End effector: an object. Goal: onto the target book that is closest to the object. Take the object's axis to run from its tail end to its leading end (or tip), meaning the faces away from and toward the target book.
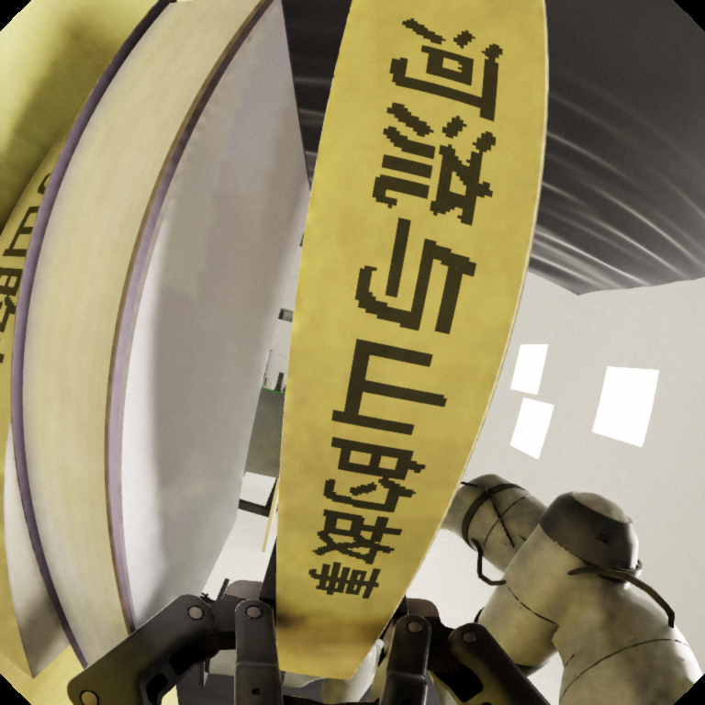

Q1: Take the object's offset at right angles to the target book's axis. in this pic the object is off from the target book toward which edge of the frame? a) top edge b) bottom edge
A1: a
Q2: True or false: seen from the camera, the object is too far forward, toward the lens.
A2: False
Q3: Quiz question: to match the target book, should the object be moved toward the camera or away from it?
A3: Toward it
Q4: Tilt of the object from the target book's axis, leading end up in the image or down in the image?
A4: Down
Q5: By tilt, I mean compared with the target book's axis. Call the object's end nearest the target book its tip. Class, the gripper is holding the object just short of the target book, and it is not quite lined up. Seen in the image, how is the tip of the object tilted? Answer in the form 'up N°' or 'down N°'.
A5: down 4°
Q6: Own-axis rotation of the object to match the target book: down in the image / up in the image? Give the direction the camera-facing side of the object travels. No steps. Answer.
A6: Up
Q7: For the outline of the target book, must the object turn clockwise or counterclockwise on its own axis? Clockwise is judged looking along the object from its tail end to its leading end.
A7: Clockwise
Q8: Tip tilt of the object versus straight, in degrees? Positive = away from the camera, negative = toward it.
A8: +6°
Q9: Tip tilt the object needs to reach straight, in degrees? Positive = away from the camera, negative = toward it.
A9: -6°
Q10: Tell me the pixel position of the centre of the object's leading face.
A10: [326, 375]
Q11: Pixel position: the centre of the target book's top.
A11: [227, 400]
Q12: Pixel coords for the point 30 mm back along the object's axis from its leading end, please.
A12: [392, 386]
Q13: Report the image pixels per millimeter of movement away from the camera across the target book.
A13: 0.6
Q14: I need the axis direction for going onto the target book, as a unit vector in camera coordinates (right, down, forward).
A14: [-0.96, -0.26, -0.07]
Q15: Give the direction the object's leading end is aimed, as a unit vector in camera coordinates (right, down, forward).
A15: [-0.98, -0.17, 0.01]
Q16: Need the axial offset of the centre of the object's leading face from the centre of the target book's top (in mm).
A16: 38.6 mm
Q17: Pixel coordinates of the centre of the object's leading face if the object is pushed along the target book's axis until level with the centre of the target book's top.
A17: [245, 353]
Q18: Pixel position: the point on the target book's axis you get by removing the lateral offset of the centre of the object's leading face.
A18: [314, 424]
